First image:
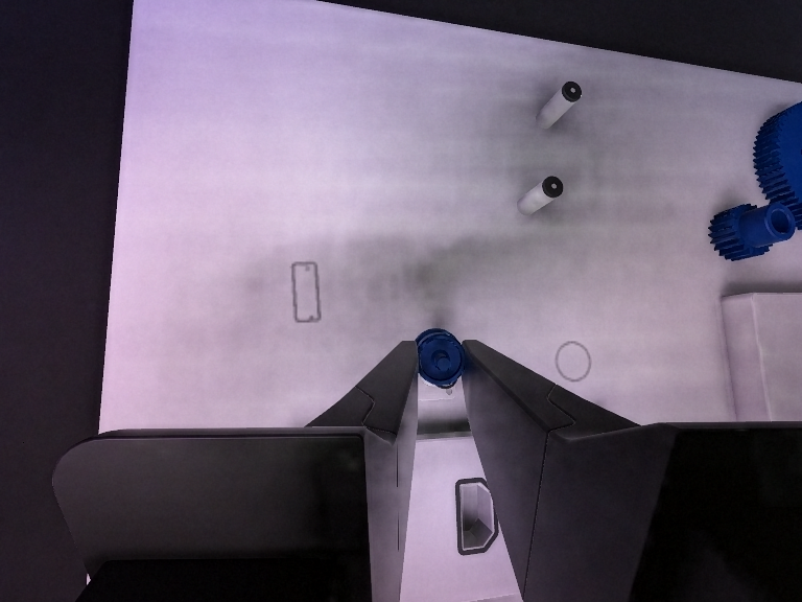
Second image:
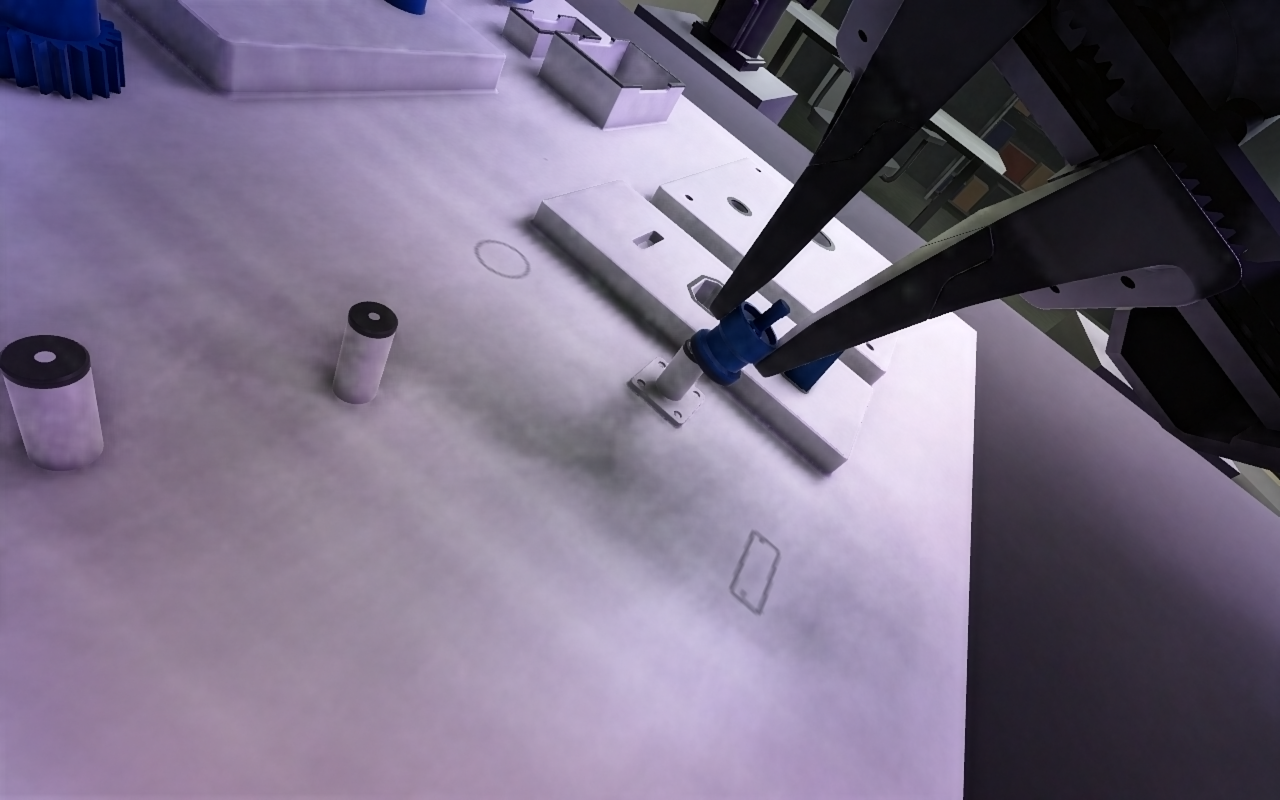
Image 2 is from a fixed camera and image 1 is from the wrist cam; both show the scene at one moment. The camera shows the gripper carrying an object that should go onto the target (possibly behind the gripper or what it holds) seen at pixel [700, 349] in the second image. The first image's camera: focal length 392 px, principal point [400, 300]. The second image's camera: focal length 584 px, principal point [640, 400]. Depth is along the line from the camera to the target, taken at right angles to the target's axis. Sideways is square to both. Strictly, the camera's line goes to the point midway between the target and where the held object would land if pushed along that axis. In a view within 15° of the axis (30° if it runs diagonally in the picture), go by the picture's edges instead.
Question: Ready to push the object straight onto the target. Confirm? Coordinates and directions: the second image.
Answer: Not yet. Tilt the object's tail end 13.0° to the left and 7.2° toward the viewer, pivoting on its leading end. Move the object 3.7 mm to the left and 7.3 mm away from the viewer. Then push it straight on.
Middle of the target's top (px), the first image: [445, 375]
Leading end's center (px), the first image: [435, 352]
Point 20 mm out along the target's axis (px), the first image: [470, 378]
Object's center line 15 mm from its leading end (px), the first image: [440, 360]
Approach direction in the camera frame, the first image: [-0.22, 0.14, 0.97]
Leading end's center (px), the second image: [710, 361]
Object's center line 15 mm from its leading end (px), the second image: [760, 323]
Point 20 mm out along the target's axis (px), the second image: [747, 290]
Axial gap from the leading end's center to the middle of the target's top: 3.7 mm
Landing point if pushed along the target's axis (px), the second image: [702, 371]
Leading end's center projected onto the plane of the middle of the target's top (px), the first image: [432, 352]

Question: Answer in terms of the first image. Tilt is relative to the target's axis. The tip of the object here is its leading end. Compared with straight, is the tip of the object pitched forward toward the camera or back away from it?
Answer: The tip is pitched back away from the camera.

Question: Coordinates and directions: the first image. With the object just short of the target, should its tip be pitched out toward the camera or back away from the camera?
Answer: Out toward the camera

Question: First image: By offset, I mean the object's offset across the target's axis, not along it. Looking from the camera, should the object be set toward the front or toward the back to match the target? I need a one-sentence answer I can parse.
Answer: It should be set toward the back.

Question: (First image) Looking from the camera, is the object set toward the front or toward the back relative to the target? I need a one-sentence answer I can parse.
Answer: It is set toward the front.
